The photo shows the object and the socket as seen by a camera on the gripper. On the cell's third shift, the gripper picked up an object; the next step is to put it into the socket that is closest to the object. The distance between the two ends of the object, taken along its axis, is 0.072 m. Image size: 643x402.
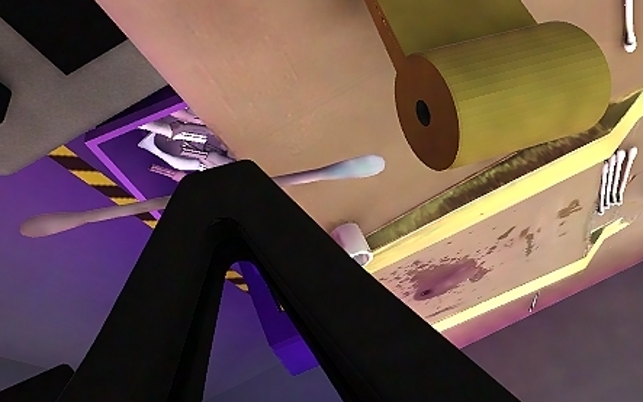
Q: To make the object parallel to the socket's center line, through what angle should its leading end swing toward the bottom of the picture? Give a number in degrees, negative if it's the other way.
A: -4.7

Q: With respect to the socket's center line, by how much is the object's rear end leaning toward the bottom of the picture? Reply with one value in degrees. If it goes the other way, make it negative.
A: -4.7

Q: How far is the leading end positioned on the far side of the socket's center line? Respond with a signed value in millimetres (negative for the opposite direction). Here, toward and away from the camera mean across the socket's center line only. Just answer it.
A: -8.9

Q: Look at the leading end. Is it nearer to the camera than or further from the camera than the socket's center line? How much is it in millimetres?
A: 8.9 mm nearer

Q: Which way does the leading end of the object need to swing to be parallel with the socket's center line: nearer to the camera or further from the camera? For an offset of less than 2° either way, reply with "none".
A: further

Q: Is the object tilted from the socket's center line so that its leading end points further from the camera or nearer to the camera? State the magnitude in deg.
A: 9.5° nearer

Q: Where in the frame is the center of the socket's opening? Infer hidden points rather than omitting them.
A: [422, 113]

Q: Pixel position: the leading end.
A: [385, 162]

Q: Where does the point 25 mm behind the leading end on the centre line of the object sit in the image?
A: [259, 184]

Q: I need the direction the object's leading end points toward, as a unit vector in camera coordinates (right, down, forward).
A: [0.98, -0.18, -0.01]

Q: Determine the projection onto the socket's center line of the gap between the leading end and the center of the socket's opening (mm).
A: 15.1

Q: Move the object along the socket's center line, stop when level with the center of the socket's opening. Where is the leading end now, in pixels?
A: [454, 143]

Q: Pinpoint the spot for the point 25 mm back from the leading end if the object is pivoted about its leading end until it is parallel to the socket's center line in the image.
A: [261, 196]
